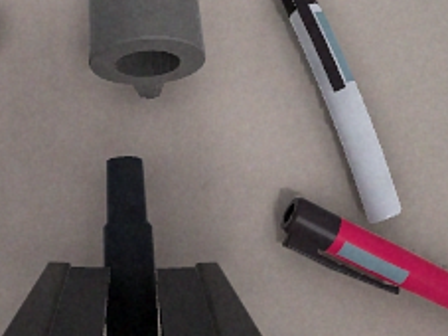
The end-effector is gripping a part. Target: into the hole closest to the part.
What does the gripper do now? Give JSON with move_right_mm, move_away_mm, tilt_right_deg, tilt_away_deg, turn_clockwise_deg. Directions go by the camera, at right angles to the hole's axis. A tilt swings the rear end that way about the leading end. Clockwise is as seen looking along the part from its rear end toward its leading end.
{"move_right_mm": 6.4, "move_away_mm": 6.0, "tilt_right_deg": -1, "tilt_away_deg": 4, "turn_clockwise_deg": 0}

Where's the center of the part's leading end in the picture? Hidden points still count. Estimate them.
(124, 161)

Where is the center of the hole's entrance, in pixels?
(147, 64)

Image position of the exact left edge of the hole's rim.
(114, 66)

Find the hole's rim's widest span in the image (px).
67 px

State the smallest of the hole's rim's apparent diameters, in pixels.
26 px

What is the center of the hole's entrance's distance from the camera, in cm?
11.0 cm

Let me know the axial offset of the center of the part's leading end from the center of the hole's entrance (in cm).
2.45 cm

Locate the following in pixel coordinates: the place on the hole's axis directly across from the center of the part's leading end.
(154, 164)

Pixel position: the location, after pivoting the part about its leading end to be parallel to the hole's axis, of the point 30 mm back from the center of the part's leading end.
(129, 303)

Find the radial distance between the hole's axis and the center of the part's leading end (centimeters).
0.88 cm
